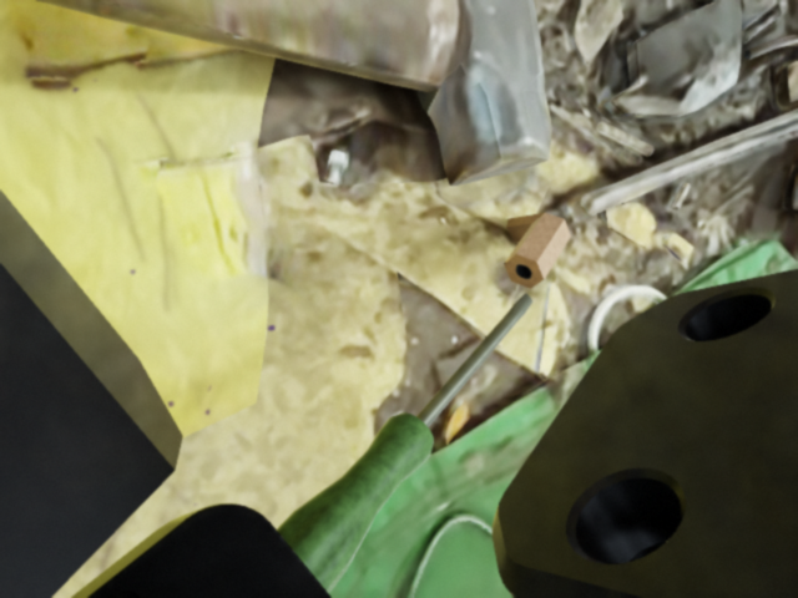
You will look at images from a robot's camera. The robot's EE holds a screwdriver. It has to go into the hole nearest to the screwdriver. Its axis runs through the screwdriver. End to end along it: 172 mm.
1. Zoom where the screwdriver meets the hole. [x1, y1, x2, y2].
[430, 250, 570, 390]
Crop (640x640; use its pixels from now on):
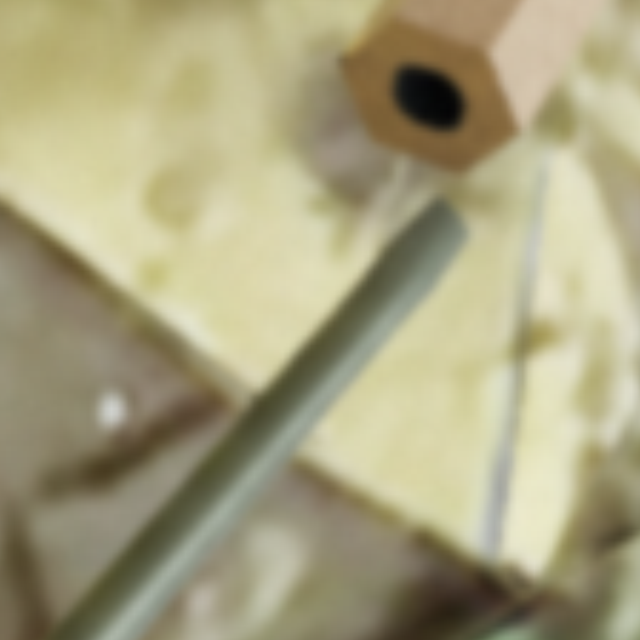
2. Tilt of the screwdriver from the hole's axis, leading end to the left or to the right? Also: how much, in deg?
Right, 6°
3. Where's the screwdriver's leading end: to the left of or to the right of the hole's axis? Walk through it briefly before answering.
Leading end at (454, 215), hole at (428, 98)
Gap along the axis ≈ 9.5 mm
Pushed straight in, it lands at (498, 145)
Its miss has a component of 84.0 px to the right
Scale that way ≈ 12.15 px/mm
Offset = 84.0 / 12.15 = 6.9 mm
So: Right
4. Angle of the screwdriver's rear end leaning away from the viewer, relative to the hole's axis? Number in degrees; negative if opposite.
-1
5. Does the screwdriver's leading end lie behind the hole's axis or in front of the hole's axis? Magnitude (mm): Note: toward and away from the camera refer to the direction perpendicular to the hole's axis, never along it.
Behind, 0.5 mm
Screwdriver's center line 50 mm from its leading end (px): (121, 603)
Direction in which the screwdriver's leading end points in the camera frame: [0.60, -0.54, 0.59]
